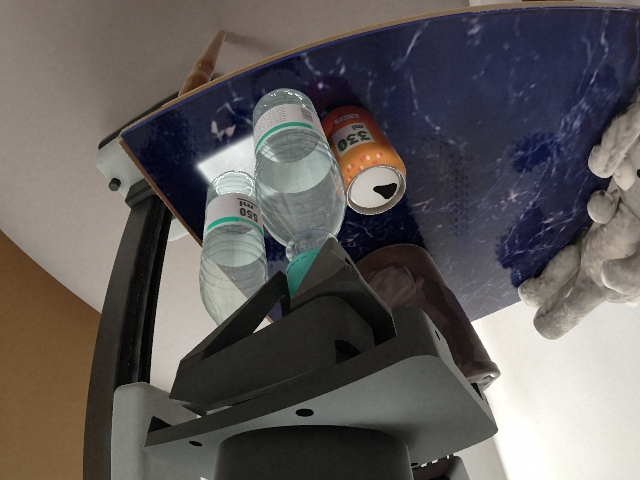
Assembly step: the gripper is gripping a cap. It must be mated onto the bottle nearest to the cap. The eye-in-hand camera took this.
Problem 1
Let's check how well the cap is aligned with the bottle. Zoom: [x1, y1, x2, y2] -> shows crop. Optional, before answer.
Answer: [230, 170, 380, 320]
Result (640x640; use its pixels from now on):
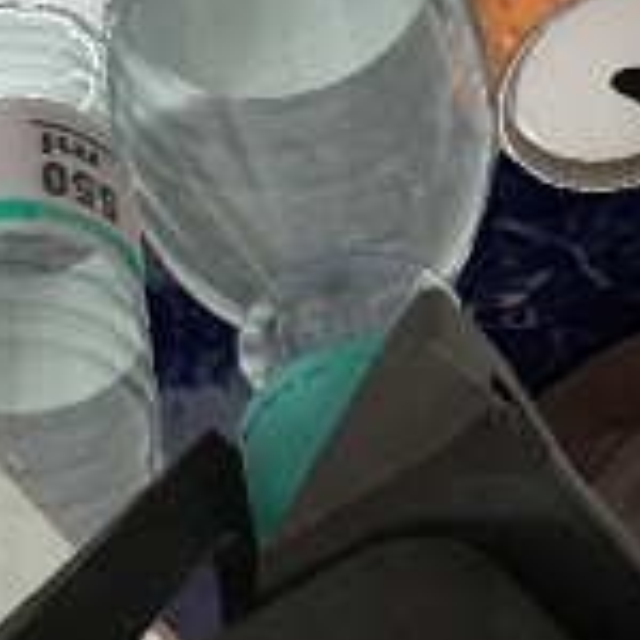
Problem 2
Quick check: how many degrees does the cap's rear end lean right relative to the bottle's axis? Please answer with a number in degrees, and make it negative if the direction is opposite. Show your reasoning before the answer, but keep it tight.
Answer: Leading end at (366, 421)
10 mm back along its center line: (381, 487)
If it were straight, that would be at (380, 488)
The difference has a component of 0.6 px right
At about 8.54 px/mm, that's 0.6 / 8.54 = 0.1 mm
Its rear end leans asin(0.1 / 10) = 1° that way, so its leading end points left
So: 1
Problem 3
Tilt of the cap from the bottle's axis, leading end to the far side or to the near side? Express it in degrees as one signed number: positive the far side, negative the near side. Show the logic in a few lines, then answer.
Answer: If it were straight, the cap would be seen about 53° from end-on
It's seen about 52° from end-on
Its rear end leans 53 - 52 = 1° to the near side, so its leading end points to the far side
So: 1
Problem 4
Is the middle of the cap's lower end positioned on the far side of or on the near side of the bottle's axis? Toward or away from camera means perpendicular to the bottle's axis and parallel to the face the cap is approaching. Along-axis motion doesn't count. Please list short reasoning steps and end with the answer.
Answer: Leading end at (366, 421), bottle at (352, 342)
Gap along the axis ≈ 24.2 mm
Pushed straight on, it lands at (335, 279)
Its miss has a component of 64.6 px to the near side
Scale that way ≈ 4.9 px/mm
Offset = 64.6 / 4.9 = 13.2 mm
So: near side
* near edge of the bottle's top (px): (335, 264)
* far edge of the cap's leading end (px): (382, 494)
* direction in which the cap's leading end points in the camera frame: [-0.18, -0.71, 0.68]
